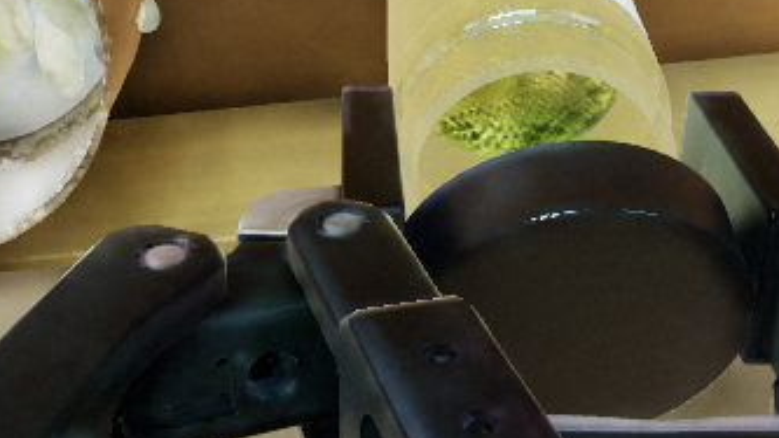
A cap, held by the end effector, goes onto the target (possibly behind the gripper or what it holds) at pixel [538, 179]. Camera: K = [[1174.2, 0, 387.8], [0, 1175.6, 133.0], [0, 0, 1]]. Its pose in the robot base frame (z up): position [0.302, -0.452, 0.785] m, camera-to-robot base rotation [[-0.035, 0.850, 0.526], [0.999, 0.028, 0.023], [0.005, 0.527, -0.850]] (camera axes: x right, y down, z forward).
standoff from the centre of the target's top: 15.6 mm
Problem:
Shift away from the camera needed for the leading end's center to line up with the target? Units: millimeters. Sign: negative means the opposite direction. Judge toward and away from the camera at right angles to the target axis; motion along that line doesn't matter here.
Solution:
-2.9
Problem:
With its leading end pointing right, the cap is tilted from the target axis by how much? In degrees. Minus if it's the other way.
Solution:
-1
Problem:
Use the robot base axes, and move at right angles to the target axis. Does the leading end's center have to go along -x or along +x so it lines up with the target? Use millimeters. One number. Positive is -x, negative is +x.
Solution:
2.7
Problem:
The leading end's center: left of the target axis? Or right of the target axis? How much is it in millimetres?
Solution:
right, 0.3 mm
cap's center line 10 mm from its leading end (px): (571, 326)
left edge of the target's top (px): (402, 206)
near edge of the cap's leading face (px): (534, 143)
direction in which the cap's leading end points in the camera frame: [-0.06, -0.67, 0.74]
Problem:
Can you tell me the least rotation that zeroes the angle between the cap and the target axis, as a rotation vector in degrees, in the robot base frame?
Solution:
[3, -10, 0]
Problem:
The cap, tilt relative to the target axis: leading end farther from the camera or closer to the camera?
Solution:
closer
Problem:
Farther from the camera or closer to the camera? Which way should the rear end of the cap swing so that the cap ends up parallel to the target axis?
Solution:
closer
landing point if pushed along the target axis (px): (544, 195)
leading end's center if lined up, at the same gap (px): (552, 248)
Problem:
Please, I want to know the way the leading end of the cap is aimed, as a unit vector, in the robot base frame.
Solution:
[-0.17, -0.06, -0.98]
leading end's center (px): (558, 265)
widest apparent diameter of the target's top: 280 px
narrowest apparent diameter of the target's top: 229 px
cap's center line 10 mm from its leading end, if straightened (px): (569, 316)
